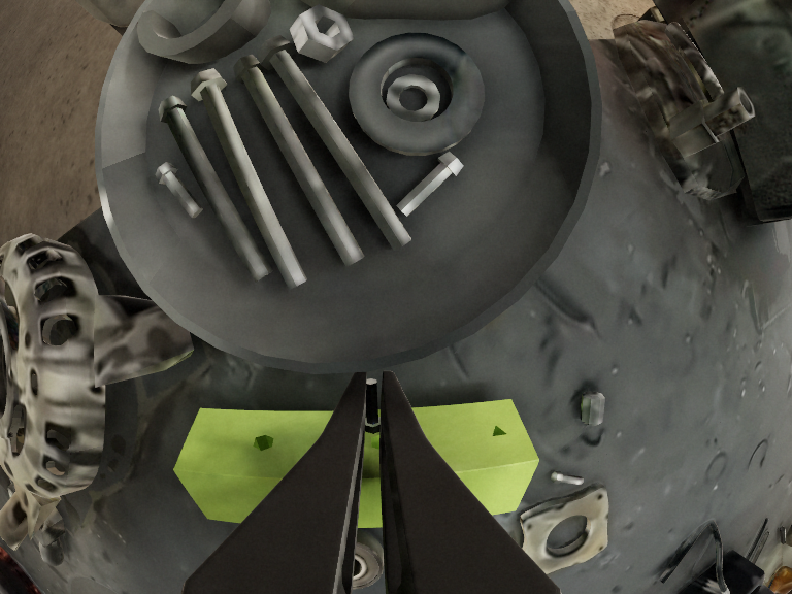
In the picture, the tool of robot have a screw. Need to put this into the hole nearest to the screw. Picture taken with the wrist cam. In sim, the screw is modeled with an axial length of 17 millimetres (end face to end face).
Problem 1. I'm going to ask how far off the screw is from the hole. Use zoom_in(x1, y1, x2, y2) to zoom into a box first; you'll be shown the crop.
zoom_in(310, 370, 430, 490)
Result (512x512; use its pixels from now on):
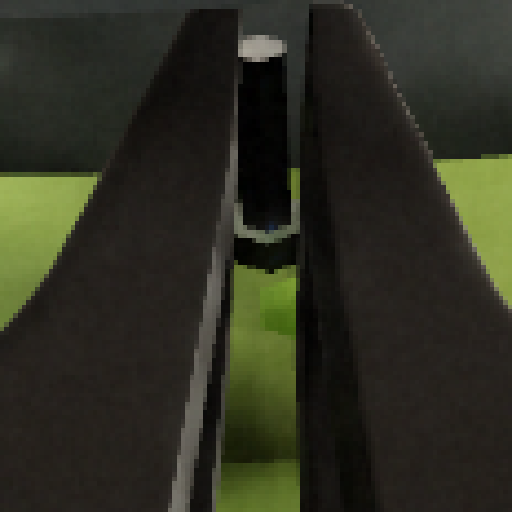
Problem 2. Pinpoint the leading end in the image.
[268, 251]
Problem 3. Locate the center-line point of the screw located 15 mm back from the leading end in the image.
[259, 68]
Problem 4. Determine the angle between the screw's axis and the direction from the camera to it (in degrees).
55°
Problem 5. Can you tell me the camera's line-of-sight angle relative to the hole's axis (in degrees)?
40°
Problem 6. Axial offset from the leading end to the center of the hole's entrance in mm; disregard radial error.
10 mm
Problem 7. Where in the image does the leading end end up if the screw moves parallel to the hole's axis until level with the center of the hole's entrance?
[274, 333]
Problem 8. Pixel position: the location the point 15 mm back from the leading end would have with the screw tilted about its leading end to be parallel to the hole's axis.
[260, 98]
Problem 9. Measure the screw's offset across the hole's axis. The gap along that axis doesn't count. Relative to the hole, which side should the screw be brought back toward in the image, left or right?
Right
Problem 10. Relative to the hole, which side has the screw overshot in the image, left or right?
Left
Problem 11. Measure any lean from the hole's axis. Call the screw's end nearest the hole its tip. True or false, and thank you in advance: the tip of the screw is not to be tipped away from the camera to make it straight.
False
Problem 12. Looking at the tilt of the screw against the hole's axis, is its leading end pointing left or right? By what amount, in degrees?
0°
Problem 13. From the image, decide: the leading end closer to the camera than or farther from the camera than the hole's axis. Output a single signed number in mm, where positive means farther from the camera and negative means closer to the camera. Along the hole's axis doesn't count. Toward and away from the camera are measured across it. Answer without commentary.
-2
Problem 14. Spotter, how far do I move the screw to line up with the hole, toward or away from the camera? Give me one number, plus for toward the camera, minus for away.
-2 mm
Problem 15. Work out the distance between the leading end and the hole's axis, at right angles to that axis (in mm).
3 mm
